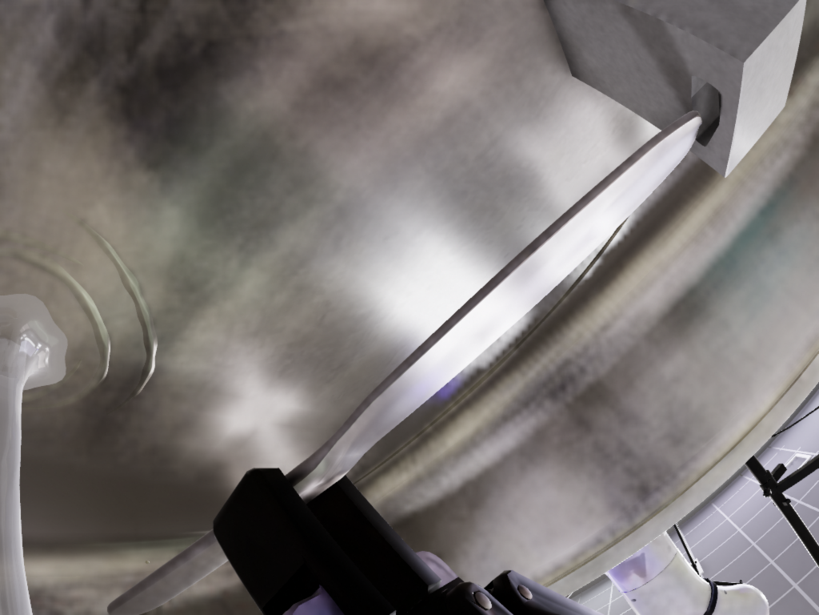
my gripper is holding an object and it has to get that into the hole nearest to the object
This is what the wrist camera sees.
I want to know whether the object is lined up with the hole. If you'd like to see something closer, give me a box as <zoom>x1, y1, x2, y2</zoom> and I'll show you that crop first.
<zoom>530, 40, 770, 280</zoom>
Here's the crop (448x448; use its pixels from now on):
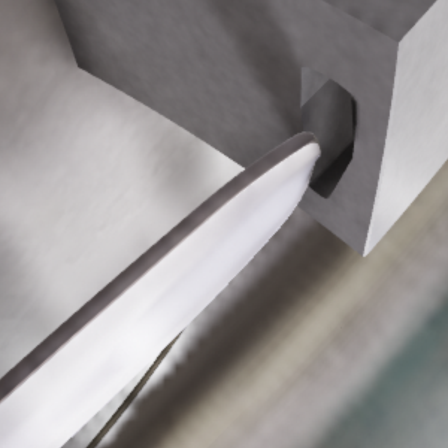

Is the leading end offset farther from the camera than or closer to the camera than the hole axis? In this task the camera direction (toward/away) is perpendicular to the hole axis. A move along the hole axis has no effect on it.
Farther

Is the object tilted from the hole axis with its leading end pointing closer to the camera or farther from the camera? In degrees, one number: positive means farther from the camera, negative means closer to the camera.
+5

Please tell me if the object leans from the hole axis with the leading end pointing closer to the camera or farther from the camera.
Farther

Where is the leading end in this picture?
(317, 150)

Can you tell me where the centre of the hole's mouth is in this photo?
(326, 142)

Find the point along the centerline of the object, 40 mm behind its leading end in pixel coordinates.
(79, 392)

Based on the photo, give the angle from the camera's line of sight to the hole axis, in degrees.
56°

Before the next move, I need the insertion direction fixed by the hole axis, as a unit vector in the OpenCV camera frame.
[0.71, -0.67, -0.23]

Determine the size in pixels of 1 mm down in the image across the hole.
9.6

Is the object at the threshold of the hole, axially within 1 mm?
Yes

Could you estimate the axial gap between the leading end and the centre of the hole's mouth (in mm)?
0 mm

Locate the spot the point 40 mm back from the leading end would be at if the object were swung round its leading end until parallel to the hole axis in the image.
(73, 394)

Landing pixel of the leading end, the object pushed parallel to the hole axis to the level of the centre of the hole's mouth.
(319, 148)
